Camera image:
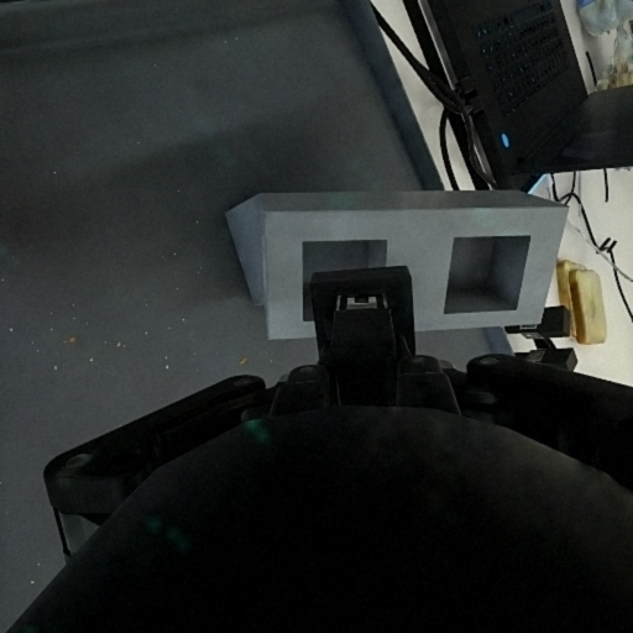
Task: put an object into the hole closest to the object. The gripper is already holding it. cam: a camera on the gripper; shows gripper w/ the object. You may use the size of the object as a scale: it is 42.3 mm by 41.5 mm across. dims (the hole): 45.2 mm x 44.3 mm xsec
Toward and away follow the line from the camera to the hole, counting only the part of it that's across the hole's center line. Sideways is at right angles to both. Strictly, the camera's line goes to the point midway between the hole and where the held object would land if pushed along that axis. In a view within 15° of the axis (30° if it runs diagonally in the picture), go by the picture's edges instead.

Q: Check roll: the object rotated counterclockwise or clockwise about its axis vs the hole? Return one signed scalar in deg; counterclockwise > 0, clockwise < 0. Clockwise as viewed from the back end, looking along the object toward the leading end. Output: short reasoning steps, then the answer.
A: Across its leading end, its midline runs from (317, 315) to (411, 308)
Matched to the hole, that would run from (317, 309) to (411, 314)
So it's rolled about 7° counterclockwise
Answer: +7

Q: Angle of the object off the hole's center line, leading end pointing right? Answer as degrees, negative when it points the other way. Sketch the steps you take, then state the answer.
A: Leading end at (364, 312)
50 mm back along its center line: (364, 372)
If it were straight, that would be at (399, 371)
The difference has a component of 30.5 px left
At about 2.9 px/mm, that's 30.5 / 2.9 = 10.5 mm
Its back end leans asin(10.5 / 50) = 12° that way, so its leading end points right
Answer: +12
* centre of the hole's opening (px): (344, 281)
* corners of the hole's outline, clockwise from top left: (302, 241), (389, 239), (382, 317), (302, 321)
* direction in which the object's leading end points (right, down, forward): [0.09, -0.43, 0.90]
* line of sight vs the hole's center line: 24 degrees
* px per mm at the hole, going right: 1.9
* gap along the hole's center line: 40.0 mm
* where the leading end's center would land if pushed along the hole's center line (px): (345, 280)
